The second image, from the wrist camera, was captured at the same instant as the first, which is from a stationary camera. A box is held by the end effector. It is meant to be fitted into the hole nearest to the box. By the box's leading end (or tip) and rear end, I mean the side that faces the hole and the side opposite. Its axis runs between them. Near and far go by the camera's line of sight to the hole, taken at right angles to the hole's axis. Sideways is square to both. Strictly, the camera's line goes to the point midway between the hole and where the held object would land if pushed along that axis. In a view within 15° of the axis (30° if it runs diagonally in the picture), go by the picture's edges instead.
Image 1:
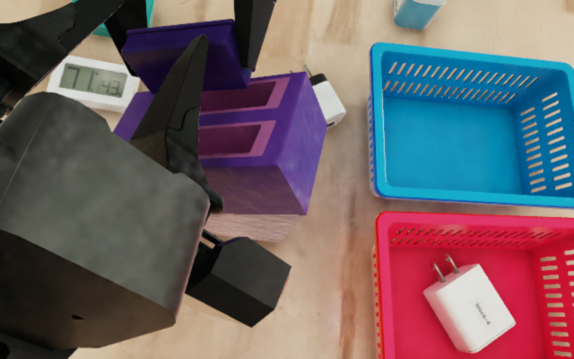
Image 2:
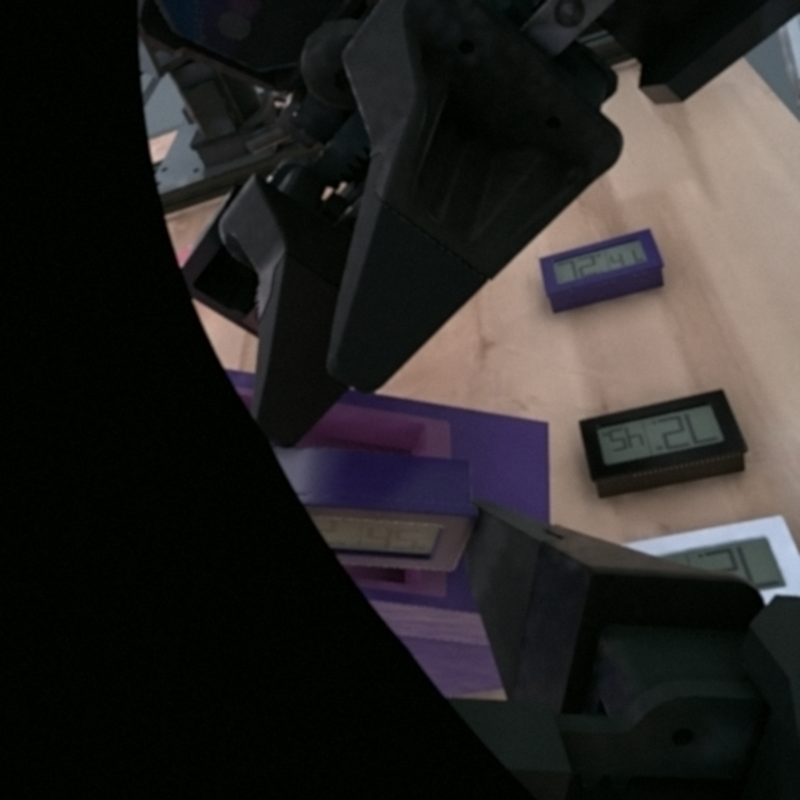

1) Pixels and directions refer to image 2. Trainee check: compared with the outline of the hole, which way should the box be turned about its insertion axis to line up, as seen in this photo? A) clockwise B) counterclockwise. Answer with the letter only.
A

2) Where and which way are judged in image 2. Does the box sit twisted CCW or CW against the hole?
It sits twisted 2° CCW.

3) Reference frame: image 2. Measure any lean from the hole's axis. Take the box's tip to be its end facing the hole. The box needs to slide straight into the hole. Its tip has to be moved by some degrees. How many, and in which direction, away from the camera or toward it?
5 degrees, away from the camera.

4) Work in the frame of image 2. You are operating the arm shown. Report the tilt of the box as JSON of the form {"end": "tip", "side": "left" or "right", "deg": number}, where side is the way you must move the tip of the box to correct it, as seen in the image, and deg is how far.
{"end": "tip", "side": "left", "deg": 8}

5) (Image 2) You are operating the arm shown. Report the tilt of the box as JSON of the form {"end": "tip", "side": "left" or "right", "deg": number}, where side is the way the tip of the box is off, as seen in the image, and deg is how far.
{"end": "tip", "side": "right", "deg": 8}

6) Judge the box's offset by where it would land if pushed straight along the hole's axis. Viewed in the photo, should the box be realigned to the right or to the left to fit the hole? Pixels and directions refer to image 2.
Left

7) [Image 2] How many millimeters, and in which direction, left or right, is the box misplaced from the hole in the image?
6.8 mm, right

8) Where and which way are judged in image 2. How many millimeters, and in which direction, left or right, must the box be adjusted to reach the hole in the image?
6.8 mm, left
